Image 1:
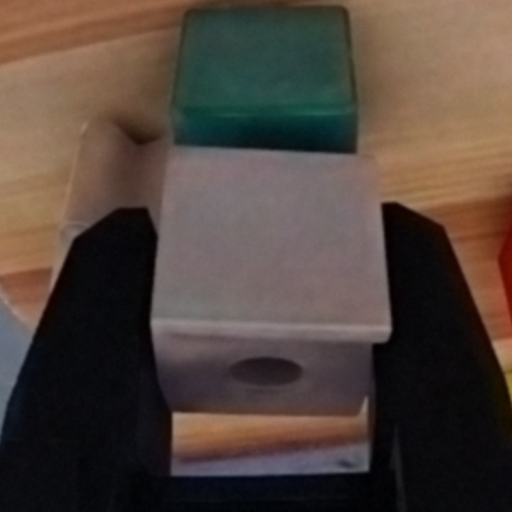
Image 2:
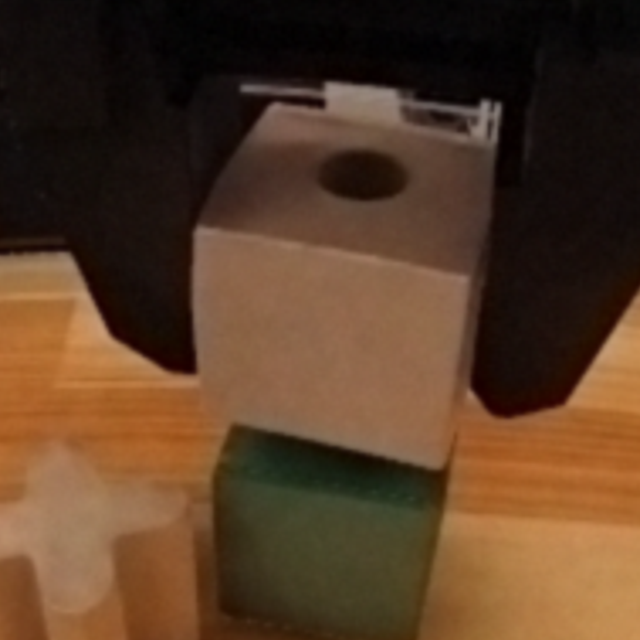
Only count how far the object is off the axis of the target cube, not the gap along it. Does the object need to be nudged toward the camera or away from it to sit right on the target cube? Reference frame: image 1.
Away from it
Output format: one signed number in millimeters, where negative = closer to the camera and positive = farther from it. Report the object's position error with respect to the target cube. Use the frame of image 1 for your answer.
-0.8
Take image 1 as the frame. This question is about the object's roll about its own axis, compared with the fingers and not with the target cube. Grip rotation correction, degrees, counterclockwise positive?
+7°
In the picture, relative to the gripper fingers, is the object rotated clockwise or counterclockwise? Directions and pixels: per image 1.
It's rotated clockwise.
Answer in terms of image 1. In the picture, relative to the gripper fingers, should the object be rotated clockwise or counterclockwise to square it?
It should be rotated counterclockwise.
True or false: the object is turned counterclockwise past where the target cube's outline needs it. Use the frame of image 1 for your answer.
False
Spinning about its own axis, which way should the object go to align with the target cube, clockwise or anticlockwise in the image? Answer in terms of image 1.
It should go anticlockwise.
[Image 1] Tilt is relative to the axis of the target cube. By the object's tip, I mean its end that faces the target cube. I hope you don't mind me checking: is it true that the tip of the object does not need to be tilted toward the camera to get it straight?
Yes
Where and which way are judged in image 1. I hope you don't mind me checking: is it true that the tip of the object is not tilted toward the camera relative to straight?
No
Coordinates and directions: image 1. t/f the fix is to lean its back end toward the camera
true
